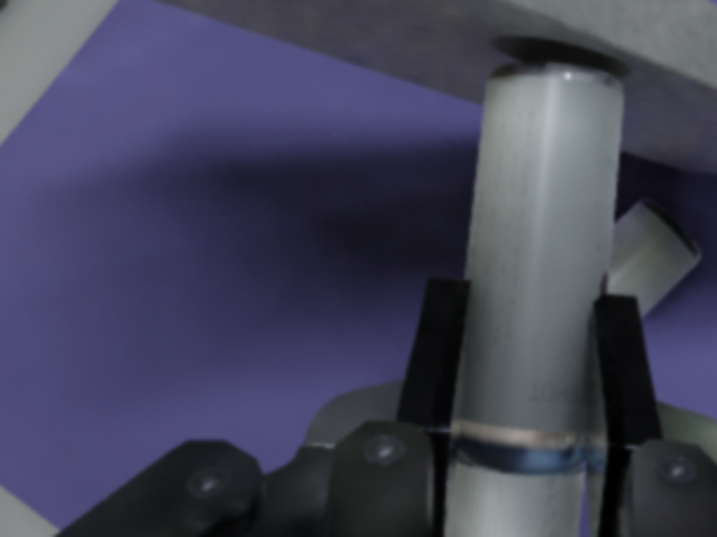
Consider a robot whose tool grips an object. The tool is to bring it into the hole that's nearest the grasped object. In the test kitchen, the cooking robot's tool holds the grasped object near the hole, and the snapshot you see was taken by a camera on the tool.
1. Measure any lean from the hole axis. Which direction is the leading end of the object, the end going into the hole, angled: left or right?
left
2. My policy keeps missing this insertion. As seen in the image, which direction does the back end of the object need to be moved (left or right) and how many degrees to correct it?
Left, 7 degrees
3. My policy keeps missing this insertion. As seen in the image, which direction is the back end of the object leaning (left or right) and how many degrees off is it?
Right, 7 degrees
